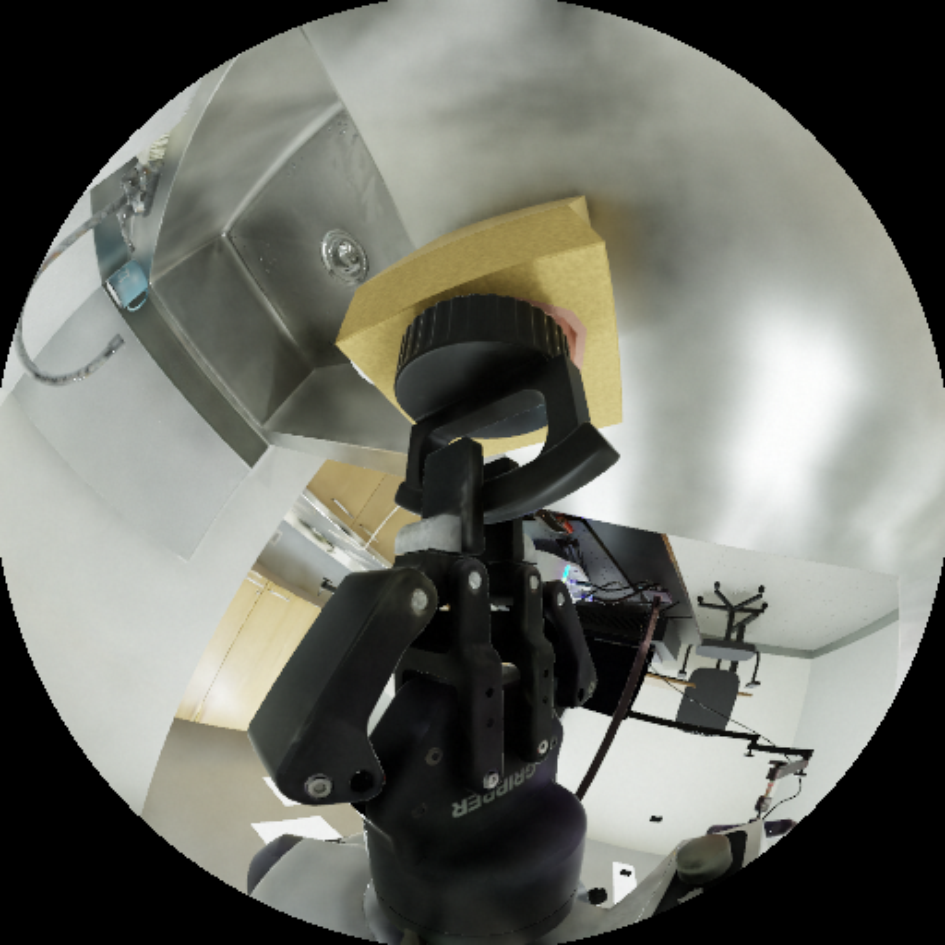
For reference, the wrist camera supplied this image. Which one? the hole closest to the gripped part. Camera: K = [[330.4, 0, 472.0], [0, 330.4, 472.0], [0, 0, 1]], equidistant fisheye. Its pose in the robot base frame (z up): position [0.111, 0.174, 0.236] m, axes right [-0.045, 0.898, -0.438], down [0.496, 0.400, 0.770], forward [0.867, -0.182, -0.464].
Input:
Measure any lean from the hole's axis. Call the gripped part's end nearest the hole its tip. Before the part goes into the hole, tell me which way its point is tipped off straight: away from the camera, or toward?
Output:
Toward

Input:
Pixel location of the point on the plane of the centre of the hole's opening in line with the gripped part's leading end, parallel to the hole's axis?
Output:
(483, 346)

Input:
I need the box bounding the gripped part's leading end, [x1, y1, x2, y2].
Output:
[400, 292, 569, 401]

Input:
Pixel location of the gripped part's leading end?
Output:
(484, 357)

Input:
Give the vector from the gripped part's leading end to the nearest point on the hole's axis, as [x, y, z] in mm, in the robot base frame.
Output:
[13.8, 7.2, -4.2]

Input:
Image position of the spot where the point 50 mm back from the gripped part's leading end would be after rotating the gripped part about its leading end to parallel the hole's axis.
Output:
(495, 461)

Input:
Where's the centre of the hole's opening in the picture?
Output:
(499, 370)

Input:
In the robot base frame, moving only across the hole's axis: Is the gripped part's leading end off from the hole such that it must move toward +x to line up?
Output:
yes

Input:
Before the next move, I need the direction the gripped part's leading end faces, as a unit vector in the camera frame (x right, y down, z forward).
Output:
[0.03, -0.94, 0.34]

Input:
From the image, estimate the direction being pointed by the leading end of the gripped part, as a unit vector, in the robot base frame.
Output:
[-0.17, -0.41, -0.90]

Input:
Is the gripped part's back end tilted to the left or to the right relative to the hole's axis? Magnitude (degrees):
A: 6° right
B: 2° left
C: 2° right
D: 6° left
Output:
D

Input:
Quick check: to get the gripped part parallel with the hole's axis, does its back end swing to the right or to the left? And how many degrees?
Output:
right, 6°

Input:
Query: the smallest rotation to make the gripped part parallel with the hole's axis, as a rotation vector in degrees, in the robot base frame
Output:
[-4, -8, 4]

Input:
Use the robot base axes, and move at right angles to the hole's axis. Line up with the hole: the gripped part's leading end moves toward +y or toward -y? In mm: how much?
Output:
+y, 7 mm

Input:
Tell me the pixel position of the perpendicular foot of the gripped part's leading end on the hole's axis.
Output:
(501, 380)

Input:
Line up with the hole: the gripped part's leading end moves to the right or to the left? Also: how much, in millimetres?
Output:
right, 6 mm

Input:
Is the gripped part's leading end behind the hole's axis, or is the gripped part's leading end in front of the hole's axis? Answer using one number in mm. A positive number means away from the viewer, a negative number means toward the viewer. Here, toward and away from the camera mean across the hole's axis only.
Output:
-15

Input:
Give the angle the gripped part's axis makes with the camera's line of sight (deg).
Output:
50°
